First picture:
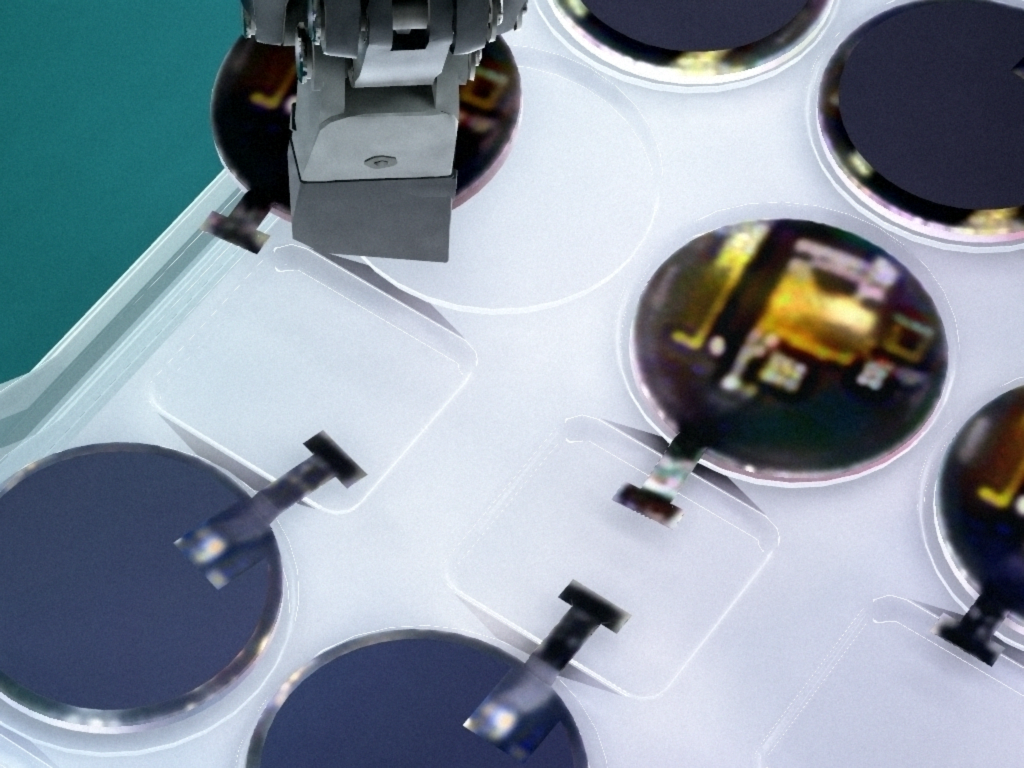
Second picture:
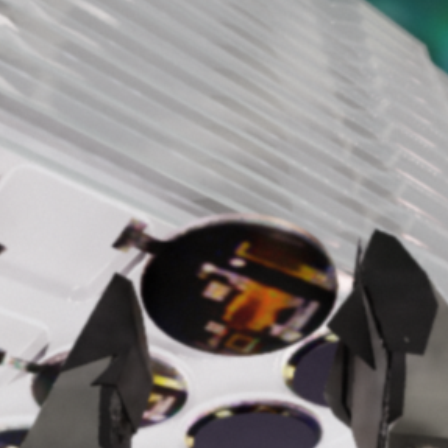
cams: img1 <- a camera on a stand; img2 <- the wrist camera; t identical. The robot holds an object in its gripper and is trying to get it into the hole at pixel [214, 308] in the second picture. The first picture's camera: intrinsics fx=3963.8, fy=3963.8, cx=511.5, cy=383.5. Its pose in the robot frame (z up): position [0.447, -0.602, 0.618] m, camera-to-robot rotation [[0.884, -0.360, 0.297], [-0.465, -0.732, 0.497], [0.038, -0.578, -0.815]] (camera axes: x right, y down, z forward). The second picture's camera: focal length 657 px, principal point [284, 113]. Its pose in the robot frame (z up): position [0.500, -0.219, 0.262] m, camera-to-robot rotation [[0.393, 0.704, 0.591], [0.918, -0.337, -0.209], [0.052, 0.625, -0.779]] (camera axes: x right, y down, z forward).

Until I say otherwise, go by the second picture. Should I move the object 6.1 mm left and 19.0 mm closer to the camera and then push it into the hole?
Not yet. That move goes the wrong way. Tilt the object's back end 5.4° farther from the camera, pivoting on its leading end. Shift the object 6.1 mm left and 19.0 mm farther from the camera. Then slide it straight in.
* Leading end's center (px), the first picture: [367, 111]
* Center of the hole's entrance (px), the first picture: [495, 173]
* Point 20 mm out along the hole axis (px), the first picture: [500, 86]
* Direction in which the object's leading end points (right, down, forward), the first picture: [0.05, 0.56, 0.83]
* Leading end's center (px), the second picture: [240, 284]
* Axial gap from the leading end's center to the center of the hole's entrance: 6.6 mm
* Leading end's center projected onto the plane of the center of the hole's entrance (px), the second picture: [240, 261]
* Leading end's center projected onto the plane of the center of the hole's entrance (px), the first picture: [366, 139]
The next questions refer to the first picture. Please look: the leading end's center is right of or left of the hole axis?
Left
